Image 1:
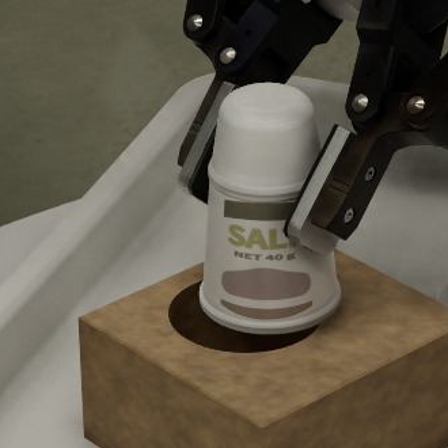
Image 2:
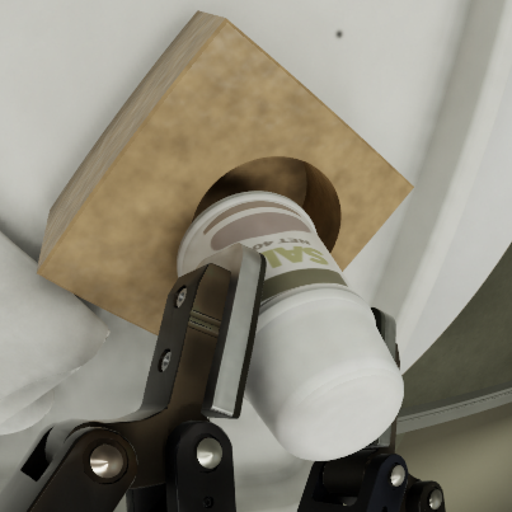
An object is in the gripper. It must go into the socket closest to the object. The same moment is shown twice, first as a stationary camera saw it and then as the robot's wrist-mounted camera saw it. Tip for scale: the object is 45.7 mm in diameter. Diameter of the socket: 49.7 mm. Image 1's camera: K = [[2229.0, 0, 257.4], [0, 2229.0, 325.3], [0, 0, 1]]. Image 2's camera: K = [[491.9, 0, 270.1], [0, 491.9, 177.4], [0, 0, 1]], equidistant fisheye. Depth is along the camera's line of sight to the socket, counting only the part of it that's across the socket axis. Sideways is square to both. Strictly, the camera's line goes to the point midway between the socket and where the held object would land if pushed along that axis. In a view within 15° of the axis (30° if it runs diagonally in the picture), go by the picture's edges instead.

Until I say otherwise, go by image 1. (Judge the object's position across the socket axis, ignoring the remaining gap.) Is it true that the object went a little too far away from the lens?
Yes

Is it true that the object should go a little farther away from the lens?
No

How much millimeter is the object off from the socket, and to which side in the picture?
8 mm to the right
